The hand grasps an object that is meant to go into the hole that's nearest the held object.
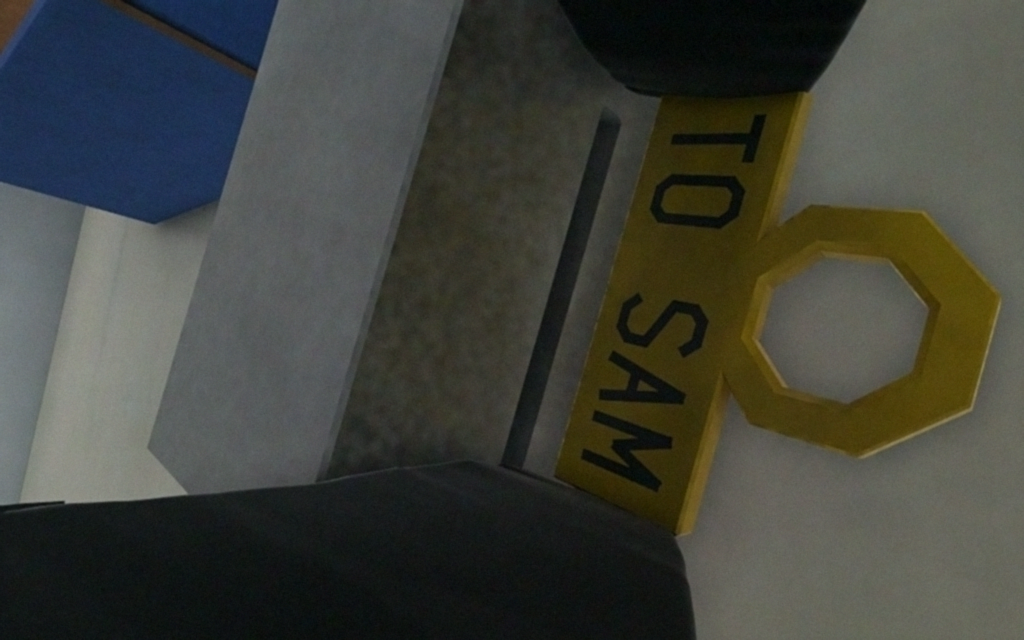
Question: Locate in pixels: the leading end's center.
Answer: x=614, y=285
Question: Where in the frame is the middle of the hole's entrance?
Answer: x=561, y=294
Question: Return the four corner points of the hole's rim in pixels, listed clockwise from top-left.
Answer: x=603, y=103, x=622, y=120, x=520, y=477, x=496, y=477
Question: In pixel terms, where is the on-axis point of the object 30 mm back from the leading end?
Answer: x=889, y=336
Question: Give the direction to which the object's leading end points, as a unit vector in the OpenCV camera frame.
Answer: [-0.73, -0.20, 0.66]
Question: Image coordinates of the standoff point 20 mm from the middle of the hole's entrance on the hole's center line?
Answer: x=701, y=325
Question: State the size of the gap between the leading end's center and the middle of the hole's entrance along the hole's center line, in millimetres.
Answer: 7 mm
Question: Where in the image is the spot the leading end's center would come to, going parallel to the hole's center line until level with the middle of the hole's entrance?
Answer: x=567, y=276
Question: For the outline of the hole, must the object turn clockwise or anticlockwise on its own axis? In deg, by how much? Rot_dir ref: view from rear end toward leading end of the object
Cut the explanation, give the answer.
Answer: 0 degrees
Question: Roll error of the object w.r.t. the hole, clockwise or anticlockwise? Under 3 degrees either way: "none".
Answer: none
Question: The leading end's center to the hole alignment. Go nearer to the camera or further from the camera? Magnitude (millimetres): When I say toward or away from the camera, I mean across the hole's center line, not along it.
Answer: Nearer, 1 mm
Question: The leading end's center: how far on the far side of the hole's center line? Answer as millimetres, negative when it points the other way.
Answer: +1
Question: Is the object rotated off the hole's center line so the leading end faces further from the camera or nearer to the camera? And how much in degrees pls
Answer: 0 degrees
